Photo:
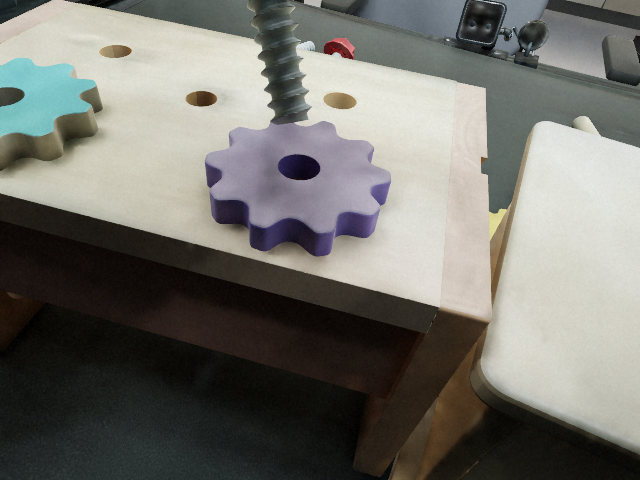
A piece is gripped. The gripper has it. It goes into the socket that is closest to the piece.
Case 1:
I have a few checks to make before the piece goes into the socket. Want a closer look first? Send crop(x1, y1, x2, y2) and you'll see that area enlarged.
crop(130, 0, 400, 270)
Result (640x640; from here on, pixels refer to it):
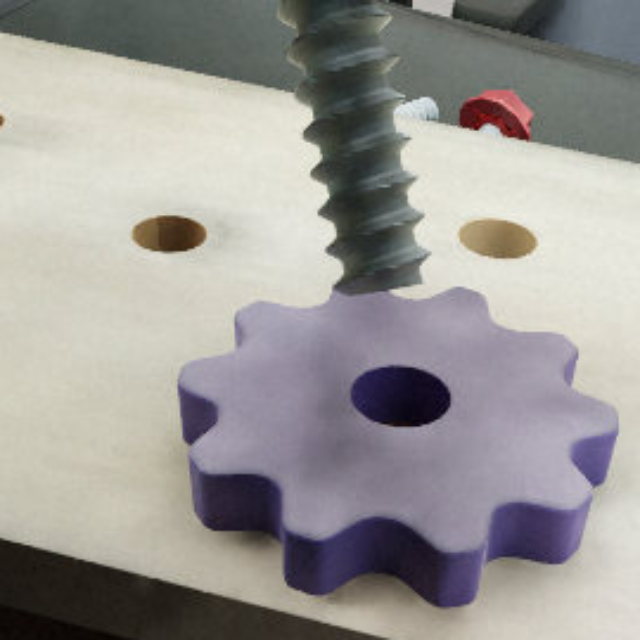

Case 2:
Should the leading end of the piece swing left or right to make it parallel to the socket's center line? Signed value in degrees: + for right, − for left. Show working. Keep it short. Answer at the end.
Leading end at (380, 291)
20 mm back along its center line: (345, 102)
If it were straight, that would be at (391, 114)
The difference has a component of 49.4 px left
At about 9.74 px/mm, that's 49.4 / 9.74 = 5.1 mm
Its top leans asin(5.1 / 20) = 15° that way, so its leading end points right
So: -15

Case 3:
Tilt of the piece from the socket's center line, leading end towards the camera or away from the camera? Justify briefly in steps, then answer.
If it were straight, the piece would be seen about 59° from end-on
It's seen about 89° from end-on
Its top leans 89 - 59 = 30° away from the camera, so its leading end points towards the camera
So: Towards

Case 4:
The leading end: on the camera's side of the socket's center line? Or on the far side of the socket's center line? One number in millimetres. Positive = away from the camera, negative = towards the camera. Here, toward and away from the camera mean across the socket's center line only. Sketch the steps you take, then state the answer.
Leading end at (380, 291), socket at (400, 394)
Gap along the axis ≈ 12.3 mm
Pushed straight in, it lands at (375, 381)
Its miss has a component of 11.8 px away from the camera
Scale that way ≈ 5.0 px/mm
Offset = 11.8 / 5.0 = 2.4 mm
So: +2.4
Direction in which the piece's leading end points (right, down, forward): [0.17, 0.94, 0.29]
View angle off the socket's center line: 53 degrees
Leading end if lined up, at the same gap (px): (407, 305)
